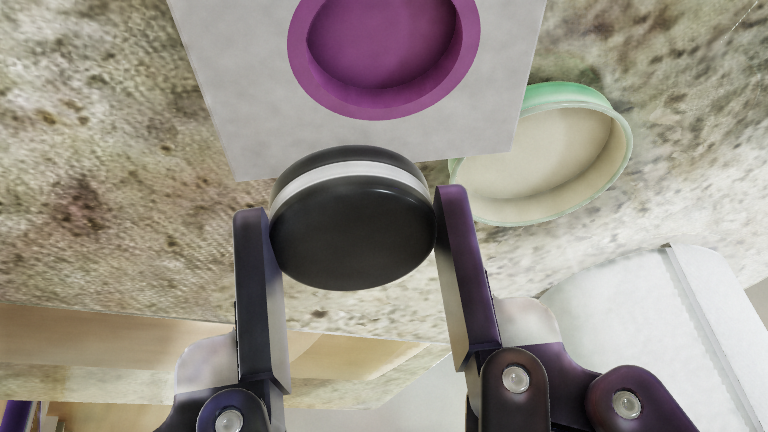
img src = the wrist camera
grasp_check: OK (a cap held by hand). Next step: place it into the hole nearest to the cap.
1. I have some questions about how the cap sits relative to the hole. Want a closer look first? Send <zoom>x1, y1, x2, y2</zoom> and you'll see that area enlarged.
<zoom>140, 0, 490, 350</zoom>
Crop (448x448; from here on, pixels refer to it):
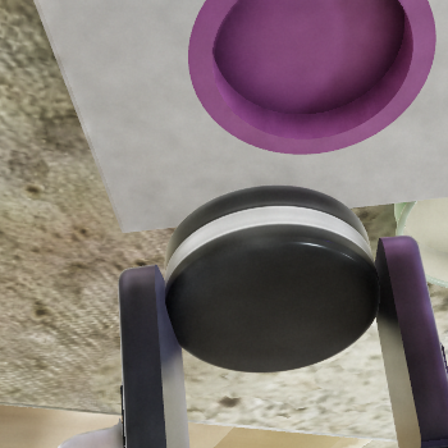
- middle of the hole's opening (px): [313, 62]
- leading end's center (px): [268, 259]
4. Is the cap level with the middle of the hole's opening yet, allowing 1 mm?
no
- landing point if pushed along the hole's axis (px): [255, 138]
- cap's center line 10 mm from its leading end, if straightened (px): [273, 300]
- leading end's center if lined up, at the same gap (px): [338, 184]
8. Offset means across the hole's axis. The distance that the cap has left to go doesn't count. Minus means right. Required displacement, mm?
-14.9 mm
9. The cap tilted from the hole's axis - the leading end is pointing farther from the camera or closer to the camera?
farther
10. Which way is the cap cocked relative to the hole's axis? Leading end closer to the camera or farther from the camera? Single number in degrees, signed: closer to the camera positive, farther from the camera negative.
-4
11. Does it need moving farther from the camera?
No.
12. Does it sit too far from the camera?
Yes.
